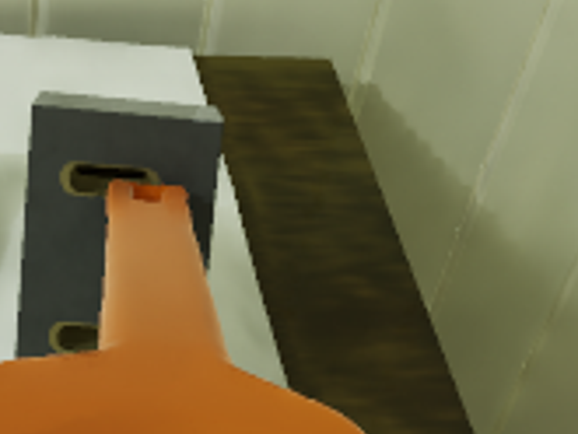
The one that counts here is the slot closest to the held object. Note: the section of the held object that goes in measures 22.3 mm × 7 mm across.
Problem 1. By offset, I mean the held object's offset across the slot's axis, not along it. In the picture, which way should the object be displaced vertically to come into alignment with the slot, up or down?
Up

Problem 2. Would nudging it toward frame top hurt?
No

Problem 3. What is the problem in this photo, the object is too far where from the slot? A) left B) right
B

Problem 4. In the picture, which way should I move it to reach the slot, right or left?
left
